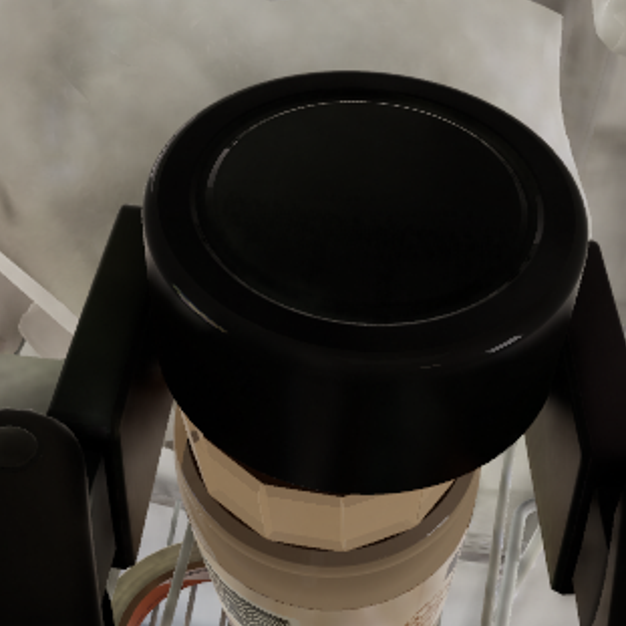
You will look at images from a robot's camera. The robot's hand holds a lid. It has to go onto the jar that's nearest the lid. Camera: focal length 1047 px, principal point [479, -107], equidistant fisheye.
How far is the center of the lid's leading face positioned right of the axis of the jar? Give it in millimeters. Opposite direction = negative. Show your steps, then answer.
Leading end at [357, 329], jar at [326, 367]
Gap along the axis ≈ 15.9 mm
Pushed straight on, it lands at [353, 394]
Its miss has a component of 27.9 px right
Scale that way ≈ 8.22 px/mm
Offset = 27.9 / 8.22 = 3.4 mm
=> 3.4

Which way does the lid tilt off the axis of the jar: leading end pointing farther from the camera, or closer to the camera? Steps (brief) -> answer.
If it were straight, the lid would be seen about 31° from end-on
It's seen about 41° from end-on
Its upper end leans 41 - 31 = 10° farther from the camera, so its leading end points closer to the camera
=> Closer

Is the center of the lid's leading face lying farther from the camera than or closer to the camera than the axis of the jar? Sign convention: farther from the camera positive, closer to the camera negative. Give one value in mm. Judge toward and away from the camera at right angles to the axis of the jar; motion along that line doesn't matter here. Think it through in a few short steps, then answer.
Leading end at [357, 329], jar at [326, 367]
Gap along the axis ≈ 15.9 mm
Pushed straight on, it lands at [353, 394]
Its miss has a component of 25.6 px closer to the camera
Scale that way ≈ 7.01 px/mm
Offset = 25.6 / 7.01 = 3.7 mm
=> -3.7

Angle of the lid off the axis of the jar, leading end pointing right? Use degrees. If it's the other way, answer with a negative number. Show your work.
Leading end at [357, 329]
20 mm back along its center line: [367, 195]
If it were straight, that would be at [363, 222]
The difference has a component of 3.8 px right
At about 10.42 px/mm, that's 3.8 / 10.42 = 0.4 mm
Its upper end leans asin(0.4 / 20) = 1° that way, so its leading end points left
=> -1
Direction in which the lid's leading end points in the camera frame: [-0.12, 0.90, 0.41]
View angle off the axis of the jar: 29 deg
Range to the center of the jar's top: 13.3 cm
